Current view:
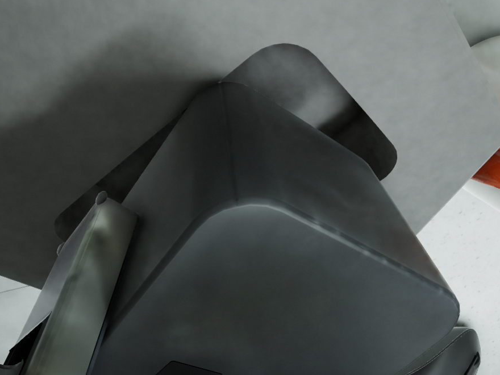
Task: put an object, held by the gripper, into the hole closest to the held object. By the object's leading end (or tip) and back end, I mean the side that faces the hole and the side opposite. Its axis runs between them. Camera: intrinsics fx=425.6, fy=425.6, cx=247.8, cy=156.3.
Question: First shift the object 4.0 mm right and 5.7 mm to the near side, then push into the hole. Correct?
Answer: Not yet. Swing the object's back end 12° to the far side, pivoting on its leading end. Turn it 12° clockwise, as seen from its back end. Then make that move, and push it straight in.
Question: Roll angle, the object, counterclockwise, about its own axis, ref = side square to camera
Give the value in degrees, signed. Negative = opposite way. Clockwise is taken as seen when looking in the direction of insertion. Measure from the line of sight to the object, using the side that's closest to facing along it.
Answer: -36
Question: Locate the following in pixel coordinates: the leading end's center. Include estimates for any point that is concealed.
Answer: (211, 240)
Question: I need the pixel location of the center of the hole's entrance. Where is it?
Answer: (224, 197)
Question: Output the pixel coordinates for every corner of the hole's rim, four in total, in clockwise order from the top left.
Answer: (37, 231), (289, 23), (409, 163), (187, 295)
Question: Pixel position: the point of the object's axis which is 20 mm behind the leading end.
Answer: (215, 305)
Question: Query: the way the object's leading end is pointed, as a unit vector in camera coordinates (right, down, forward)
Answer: [-0.11, -0.51, 0.85]
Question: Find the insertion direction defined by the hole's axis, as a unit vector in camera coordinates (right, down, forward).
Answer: [-0.13, -0.68, 0.73]
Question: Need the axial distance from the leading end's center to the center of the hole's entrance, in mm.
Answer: 8.5
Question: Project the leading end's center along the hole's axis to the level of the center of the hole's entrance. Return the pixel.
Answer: (209, 213)
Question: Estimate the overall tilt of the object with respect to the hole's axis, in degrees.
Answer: 12
